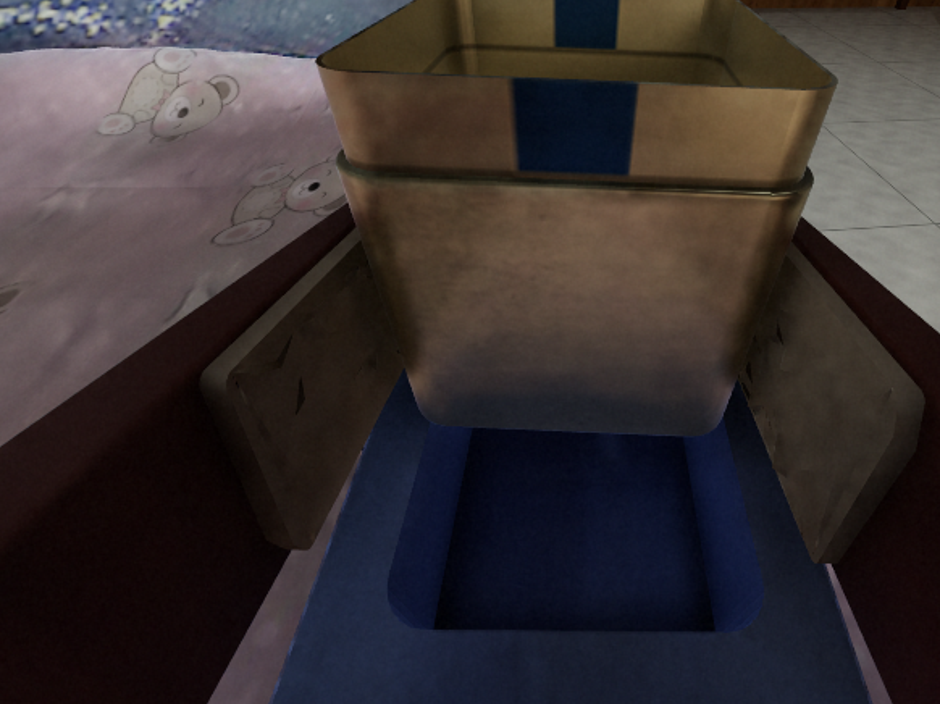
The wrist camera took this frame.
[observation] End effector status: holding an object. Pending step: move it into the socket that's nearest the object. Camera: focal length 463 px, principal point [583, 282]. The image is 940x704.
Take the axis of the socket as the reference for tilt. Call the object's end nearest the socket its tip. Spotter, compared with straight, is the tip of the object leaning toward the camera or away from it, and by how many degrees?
Toward the camera, 2.7°

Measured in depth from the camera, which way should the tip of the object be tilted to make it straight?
Away from the camera

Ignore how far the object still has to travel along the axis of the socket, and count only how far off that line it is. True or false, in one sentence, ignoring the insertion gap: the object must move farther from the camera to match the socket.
False, it must not move farther from the camera.

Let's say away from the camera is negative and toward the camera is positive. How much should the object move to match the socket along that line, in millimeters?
+22 mm

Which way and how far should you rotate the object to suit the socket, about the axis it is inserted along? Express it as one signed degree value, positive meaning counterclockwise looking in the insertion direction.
+1.5°

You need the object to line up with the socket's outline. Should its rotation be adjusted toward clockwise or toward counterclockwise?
It should be adjusted toward counterclockwise.

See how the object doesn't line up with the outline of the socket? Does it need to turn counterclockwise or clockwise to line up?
counterclockwise

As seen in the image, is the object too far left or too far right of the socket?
Too far left

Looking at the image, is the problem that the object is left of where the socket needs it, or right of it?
It's left of it.
